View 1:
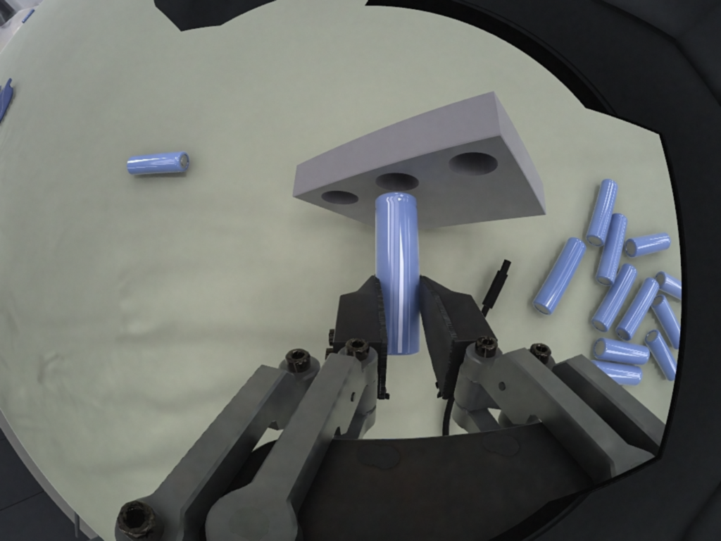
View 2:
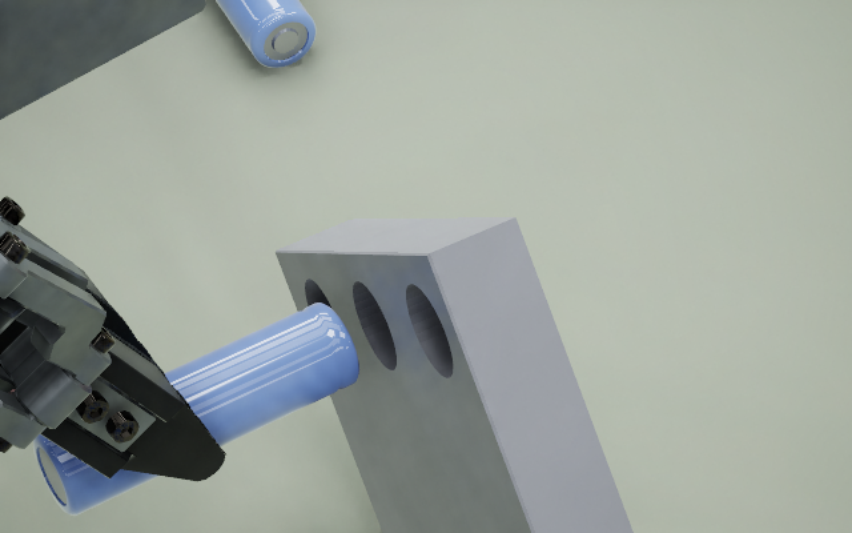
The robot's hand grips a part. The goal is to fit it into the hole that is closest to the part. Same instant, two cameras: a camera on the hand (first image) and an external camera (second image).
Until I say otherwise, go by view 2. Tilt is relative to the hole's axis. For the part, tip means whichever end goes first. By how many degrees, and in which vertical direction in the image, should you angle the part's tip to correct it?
2° down

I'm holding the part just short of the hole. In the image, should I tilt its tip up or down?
Down

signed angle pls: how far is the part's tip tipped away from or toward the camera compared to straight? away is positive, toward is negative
+3°
